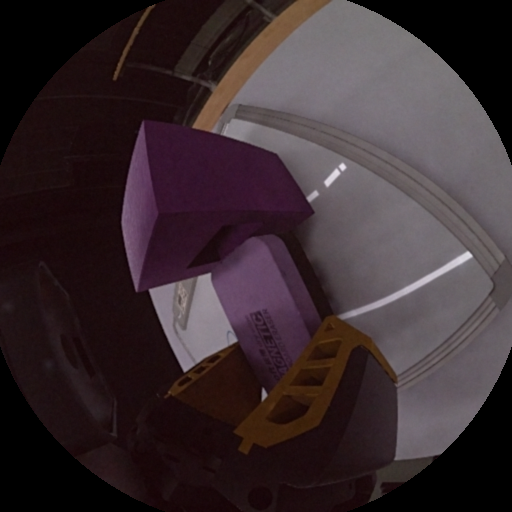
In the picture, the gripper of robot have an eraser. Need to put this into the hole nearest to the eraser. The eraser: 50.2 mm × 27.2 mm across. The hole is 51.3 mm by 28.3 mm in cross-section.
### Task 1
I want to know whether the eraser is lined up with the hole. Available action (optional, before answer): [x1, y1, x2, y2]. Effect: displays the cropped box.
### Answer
[100, 170, 340, 410]
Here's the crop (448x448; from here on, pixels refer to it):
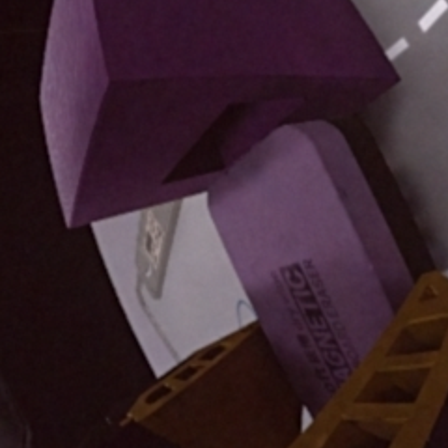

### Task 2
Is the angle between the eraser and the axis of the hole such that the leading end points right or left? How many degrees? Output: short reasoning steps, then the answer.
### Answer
Leading end at (272, 148)
50 mm back along its center line: (344, 301)
If it were straight, that would be at (343, 302)
The difference has a component of 1.5 px right
At about 3.46 px/mm, that's 1.5 / 3.46 = 0.4 mm
Its tail end leans asin(0.4 / 50) = 0° that way
Answer: 0°

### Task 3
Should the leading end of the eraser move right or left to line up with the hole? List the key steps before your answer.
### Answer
Leading end at (272, 148), hole at (226, 145)
Gap along the axis ≈ 7.4 mm
Pushed straight in, it lands at (262, 126)
Its miss has a component of 40.1 px right
Scale that way ≈ 3.27 px/mm
Offset = 40.1 / 3.27 = 12.3 mm
Answer: Left

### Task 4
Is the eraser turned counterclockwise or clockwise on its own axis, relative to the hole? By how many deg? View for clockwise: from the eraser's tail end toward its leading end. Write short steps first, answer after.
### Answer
Across its leading end, its midline runs from (237, 175) to (317, 113)
Matched to the hole, that would run from (238, 175) to (315, 113)
So it's rolled about 2° clockwise
Answer: Clockwise, 2°

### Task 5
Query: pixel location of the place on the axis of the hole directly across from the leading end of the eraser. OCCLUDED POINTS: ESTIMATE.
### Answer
(235, 166)

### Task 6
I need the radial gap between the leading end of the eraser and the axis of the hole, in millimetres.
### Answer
12.5 mm
